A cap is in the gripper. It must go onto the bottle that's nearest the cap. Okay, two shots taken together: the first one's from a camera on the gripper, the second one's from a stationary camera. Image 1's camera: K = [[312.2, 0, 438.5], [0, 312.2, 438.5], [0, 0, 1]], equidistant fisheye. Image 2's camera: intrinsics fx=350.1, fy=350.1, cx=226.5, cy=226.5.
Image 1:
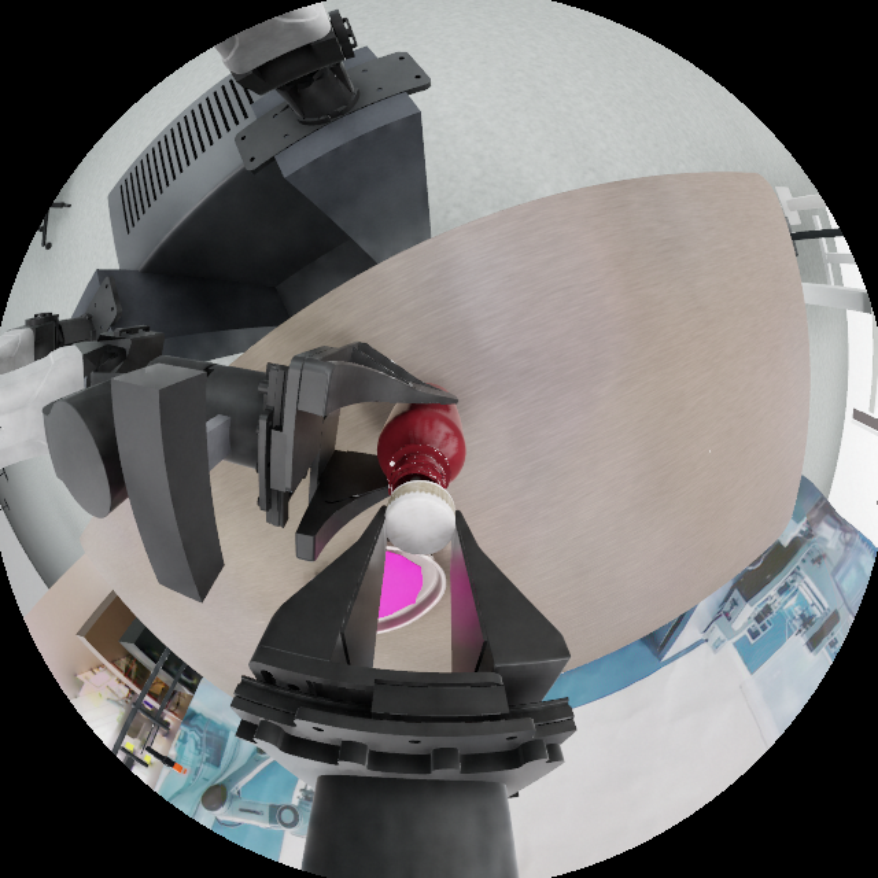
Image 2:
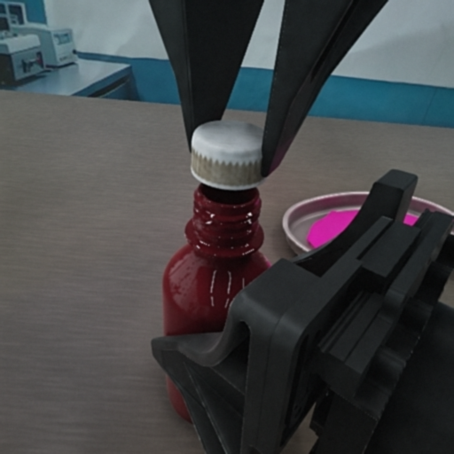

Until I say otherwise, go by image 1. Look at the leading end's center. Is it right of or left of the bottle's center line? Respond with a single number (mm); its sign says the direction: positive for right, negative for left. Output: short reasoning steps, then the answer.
Leading end at (420, 509), bottle at (415, 494)
Gap along the axis ≈ 5.7 mm
Pushed straight on, it lands at (421, 503)
Its miss has a component of 6.5 px right
Scale that way ≈ 2.18 px/mm
Offset = 6.5 / 2.18 = 3.0 mm
=> 3.0
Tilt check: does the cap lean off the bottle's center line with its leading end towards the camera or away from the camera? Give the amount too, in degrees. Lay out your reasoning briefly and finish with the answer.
Leading end at (420, 509)
10 mm back along its center line: (419, 522)
If it were straight, that would be at (419, 522)
The difference has a component of 0.5 px towards the camera
At about 1.9 px/mm, that's 0.5 / 1.9 = 0.3 mm
Its tail end leans asin(0.3 / 10) = 2° that way, so its leading end points away from the camera
=> away, 2°
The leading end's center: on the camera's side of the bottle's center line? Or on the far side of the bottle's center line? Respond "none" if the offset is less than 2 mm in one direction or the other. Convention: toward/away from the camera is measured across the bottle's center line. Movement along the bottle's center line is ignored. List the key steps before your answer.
Image 1: leading end at (420, 509), bottle at (415, 494)
Image 2: leading end at (229, 170), bottle at (228, 190)
Let g be the gap along the axis, d the offset away from image 1's camera, and s the offset to the right in image 1
s ≈ 3.0 mm
In image 1 it looks 6.6 mm out along the axis: 0.52 g + 0.86 d - 0.02 s = 6.6
In image 2 it looks 7.6 mm out along the axis: 0.87 g + 0.42 d + 0.25 s = 7.6
Solving: g = 5.8 mm, d = 4.2 mm
=> far side
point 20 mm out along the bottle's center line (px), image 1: (412, 519)
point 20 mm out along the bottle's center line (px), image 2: (233, 141)
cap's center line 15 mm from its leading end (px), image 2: (233, 133)
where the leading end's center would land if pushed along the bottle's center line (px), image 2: (228, 183)
